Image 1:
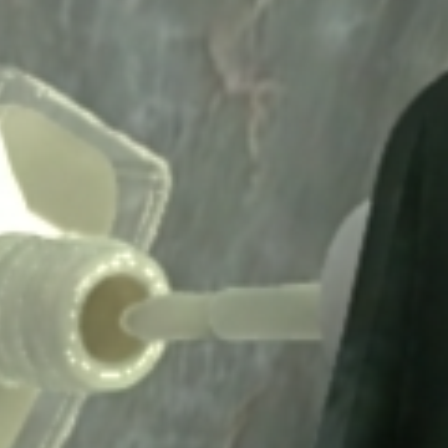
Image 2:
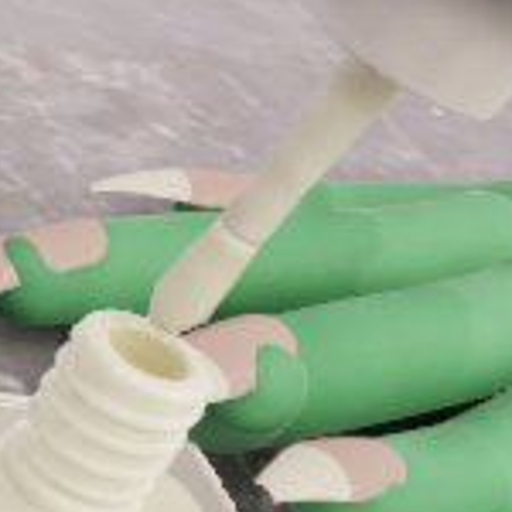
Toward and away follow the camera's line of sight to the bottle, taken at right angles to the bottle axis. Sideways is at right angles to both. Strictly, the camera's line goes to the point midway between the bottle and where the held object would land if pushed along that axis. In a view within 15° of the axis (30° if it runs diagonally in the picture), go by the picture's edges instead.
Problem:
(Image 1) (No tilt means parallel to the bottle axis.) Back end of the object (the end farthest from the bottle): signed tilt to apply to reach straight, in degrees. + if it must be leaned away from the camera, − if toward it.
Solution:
-3°

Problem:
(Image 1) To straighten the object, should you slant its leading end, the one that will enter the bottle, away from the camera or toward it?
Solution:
away

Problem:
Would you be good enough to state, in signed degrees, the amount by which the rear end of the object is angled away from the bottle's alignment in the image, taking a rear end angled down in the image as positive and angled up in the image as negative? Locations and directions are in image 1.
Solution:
-5°

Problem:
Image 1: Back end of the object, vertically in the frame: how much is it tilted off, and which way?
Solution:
5°, up
